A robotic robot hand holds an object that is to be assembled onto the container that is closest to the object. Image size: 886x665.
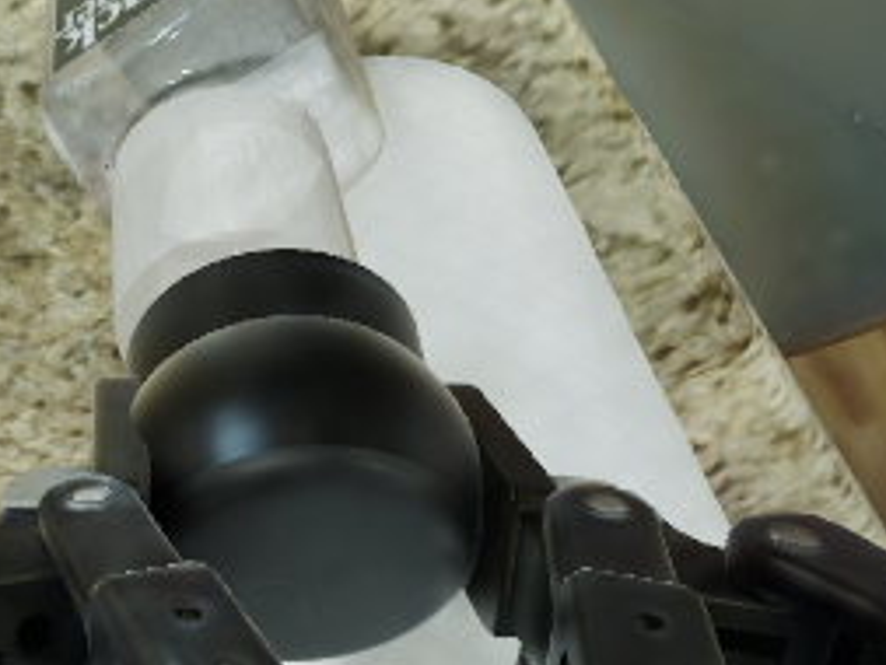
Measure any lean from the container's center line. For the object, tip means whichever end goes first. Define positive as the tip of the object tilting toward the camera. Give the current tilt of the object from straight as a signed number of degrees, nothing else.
-3.5
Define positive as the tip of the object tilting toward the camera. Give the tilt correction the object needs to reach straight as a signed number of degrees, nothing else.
3.5
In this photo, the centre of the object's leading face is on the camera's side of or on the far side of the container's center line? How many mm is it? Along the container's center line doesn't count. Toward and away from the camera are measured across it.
far side, 4.5 mm
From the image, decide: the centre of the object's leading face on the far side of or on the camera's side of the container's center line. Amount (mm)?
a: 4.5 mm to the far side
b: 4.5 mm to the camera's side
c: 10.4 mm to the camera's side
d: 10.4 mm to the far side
a
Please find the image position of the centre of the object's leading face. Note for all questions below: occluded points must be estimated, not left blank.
(270, 363)
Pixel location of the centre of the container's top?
(240, 327)
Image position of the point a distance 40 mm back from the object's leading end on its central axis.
(301, 560)
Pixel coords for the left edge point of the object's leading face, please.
(128, 383)
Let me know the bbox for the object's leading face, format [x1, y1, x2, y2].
[125, 247, 418, 461]
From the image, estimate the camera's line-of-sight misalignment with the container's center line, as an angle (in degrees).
44.6 degrees
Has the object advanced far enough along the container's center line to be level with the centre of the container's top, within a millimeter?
no
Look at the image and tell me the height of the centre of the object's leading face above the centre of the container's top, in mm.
4.9 mm
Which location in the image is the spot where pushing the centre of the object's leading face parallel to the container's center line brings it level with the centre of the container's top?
(267, 342)
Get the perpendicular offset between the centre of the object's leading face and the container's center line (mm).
6.0 mm
